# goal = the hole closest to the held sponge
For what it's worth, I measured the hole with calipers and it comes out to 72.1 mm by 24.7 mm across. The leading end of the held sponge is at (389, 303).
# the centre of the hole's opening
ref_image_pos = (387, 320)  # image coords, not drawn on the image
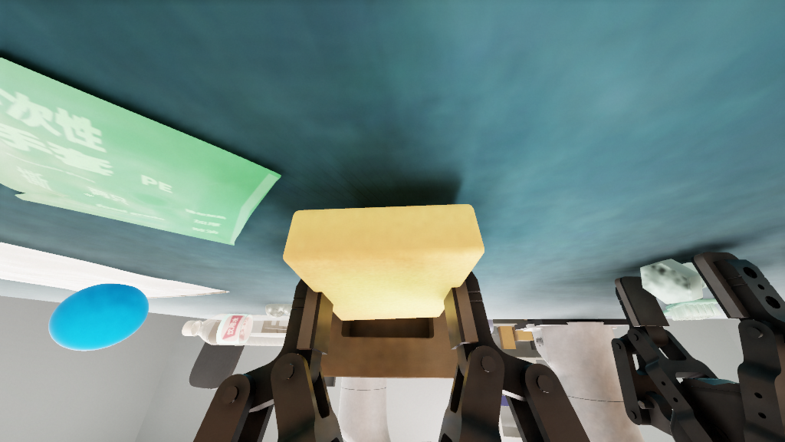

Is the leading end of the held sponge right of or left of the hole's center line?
Right
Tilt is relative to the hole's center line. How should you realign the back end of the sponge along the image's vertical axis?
Tilt it down
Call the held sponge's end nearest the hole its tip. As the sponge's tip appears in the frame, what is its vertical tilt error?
Tip tilted down
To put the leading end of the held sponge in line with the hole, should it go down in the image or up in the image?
Down
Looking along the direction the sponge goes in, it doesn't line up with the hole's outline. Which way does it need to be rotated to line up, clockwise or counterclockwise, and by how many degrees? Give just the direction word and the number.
clockwise 3
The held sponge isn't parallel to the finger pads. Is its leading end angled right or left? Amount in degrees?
1° right
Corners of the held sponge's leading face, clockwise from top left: (343, 291), (436, 287), (440, 317), (340, 320)
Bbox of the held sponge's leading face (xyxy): [340, 287, 440, 320]
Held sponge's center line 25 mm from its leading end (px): (388, 293)
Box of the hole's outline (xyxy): [340, 303, 434, 338]
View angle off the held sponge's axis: 14°
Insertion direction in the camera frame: [0.03, 0.47, 0.88]
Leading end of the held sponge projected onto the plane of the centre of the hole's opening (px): (391, 309)
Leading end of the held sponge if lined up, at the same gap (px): (385, 315)
